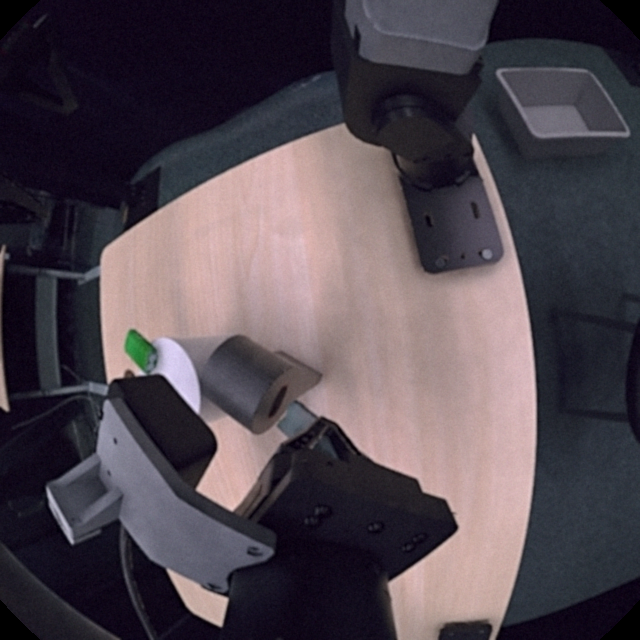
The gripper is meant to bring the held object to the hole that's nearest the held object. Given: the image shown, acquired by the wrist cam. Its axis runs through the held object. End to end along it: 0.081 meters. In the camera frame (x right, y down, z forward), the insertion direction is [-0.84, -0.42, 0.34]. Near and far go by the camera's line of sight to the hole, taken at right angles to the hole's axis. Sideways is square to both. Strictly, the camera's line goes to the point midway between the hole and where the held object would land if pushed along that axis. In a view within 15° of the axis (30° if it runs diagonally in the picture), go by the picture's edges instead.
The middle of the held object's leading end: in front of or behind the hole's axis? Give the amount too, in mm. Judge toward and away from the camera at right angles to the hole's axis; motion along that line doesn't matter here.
0 mm
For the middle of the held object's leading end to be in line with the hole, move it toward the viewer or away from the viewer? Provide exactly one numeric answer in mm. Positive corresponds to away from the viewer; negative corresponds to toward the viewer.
0
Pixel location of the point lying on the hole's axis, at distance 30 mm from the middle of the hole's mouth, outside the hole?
(314, 425)
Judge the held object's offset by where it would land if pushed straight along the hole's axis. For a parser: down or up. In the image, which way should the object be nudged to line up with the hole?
up
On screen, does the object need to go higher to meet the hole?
Yes
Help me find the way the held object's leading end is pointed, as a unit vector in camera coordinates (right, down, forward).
[-0.74, -0.54, 0.40]
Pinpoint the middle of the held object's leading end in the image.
(287, 413)
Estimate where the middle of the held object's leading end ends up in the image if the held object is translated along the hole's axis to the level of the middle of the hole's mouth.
(275, 405)
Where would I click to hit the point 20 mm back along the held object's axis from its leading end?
(308, 432)
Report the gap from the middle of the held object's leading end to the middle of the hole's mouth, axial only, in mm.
10
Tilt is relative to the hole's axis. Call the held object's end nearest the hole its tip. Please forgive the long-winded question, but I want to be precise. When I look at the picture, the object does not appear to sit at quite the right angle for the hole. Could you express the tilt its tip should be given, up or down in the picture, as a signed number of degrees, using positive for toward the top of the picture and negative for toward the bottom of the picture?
-9°
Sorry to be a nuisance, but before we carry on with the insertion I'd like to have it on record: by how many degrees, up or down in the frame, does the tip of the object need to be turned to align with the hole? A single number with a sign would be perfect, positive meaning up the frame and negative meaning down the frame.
-9°
